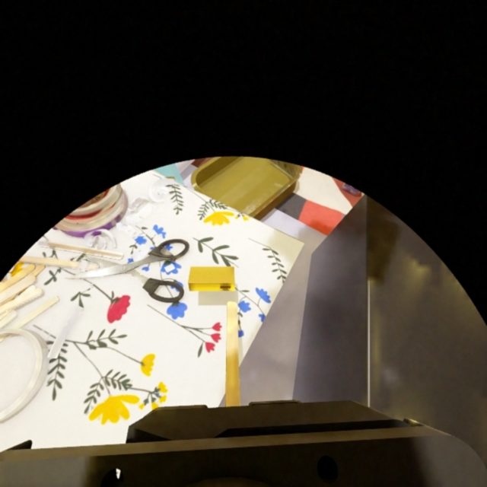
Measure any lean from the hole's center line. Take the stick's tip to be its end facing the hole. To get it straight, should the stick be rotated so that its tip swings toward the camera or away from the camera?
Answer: Toward the camera
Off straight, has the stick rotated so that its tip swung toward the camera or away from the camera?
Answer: Away from the camera
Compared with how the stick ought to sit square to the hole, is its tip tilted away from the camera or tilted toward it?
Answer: Away from the camera
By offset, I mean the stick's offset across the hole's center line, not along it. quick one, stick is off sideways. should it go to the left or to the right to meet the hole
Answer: to the left
